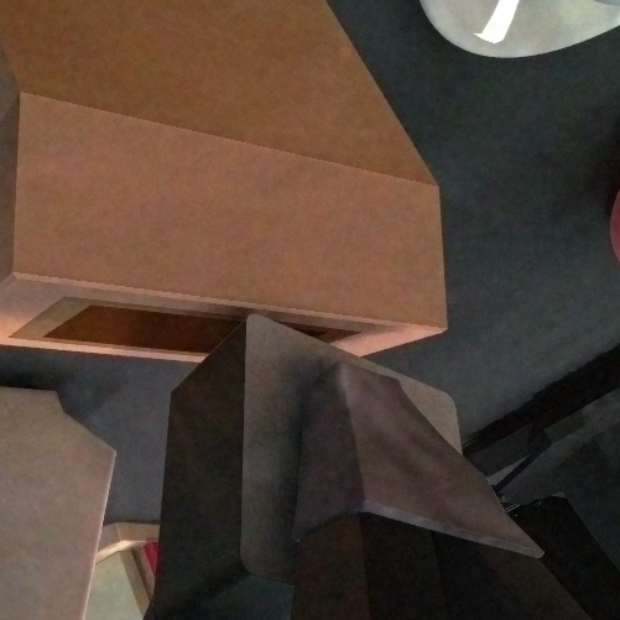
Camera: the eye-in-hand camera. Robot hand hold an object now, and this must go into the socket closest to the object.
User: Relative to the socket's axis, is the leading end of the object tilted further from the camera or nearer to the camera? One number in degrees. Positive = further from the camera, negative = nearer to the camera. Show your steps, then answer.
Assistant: If it were straight, the object would be seen about 81° from end-on
It's seen about 56° from end-on
Its back end leans 81 - 56 = 25° nearer to the camera, so its leading end points further from the camera
Answer: +25
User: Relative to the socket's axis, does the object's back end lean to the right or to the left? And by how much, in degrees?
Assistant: Left, 2°
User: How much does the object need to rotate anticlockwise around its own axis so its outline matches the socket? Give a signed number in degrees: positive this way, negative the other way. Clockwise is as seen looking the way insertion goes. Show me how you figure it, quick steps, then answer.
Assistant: Across its leading end, its midline runs from (207, 348) to (408, 426)
Matched to the socket, that would run from (204, 352) to (411, 424)
So it's rolled about 3° clockwise
Answer: +3
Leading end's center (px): (313, 390)
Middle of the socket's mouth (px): (184, 334)
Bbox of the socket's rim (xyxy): [40, 304, 330, 358]
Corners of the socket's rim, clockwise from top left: (40, 337), (92, 304), (330, 332), (254, 358)
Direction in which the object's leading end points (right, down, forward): [0.02, -0.80, 0.61]
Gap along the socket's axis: 9.0 mm
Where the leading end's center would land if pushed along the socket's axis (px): (311, 331)
